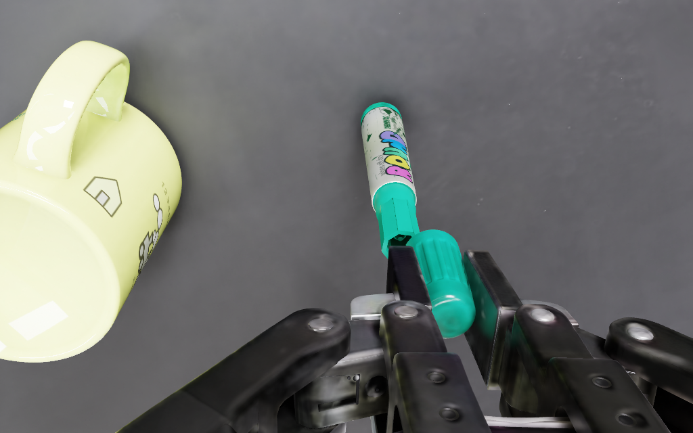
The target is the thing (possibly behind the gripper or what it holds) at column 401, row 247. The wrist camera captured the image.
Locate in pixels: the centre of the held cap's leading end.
(430, 254)
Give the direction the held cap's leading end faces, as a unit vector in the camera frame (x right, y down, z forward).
[0.00, -0.45, 0.89]
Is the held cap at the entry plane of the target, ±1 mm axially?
No
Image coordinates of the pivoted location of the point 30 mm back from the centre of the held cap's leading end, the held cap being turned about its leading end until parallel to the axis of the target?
(445, 317)
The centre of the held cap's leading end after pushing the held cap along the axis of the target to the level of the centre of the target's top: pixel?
(427, 241)
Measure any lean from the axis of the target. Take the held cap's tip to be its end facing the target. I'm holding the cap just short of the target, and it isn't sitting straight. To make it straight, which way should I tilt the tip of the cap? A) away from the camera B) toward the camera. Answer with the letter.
B
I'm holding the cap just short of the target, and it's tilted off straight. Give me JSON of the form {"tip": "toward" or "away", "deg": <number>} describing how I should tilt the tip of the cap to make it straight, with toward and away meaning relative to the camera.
{"tip": "toward", "deg": 3}
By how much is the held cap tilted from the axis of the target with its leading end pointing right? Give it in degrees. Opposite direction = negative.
0
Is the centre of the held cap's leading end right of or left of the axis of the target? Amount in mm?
Right, 8.3 mm
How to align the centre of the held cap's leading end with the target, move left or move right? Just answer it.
Left
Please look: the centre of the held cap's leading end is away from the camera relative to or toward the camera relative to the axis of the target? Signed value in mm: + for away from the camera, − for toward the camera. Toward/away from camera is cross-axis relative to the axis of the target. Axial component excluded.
-0.5
